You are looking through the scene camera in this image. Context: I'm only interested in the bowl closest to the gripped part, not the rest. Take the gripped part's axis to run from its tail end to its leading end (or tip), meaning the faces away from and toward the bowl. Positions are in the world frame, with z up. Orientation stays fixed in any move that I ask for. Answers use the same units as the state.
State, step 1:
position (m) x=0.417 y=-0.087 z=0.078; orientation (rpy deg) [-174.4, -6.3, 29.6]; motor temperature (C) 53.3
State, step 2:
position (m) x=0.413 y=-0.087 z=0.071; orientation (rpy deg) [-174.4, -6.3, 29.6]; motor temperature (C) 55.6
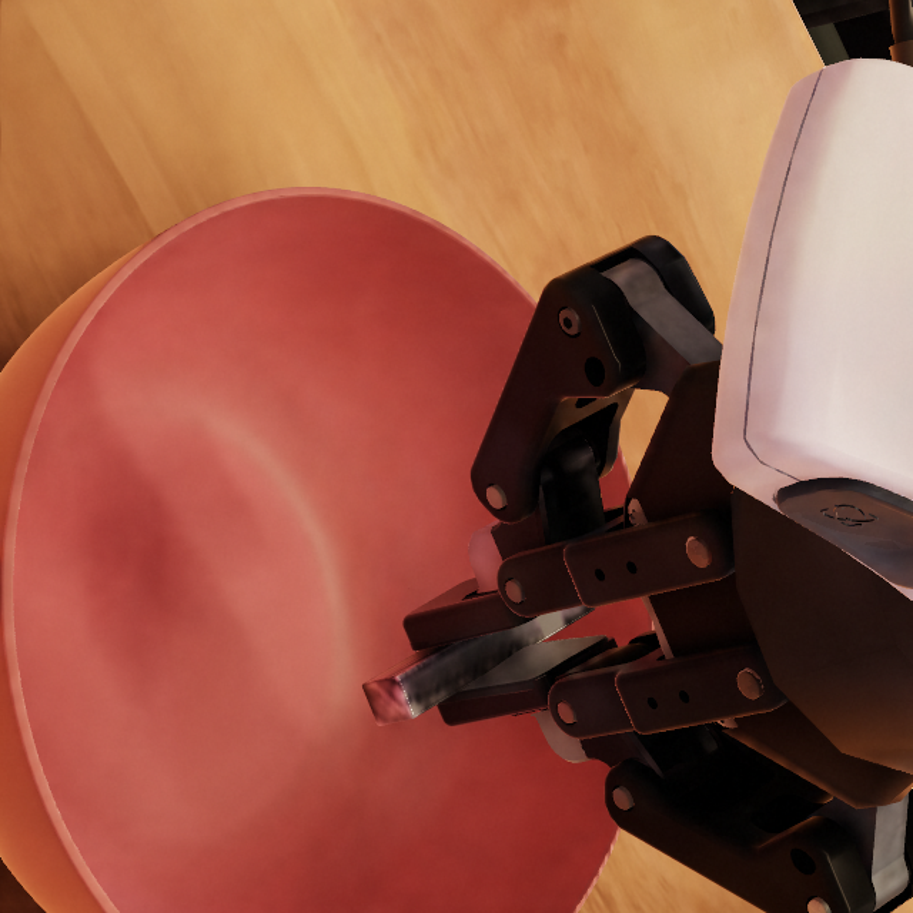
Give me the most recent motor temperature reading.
55.6 C
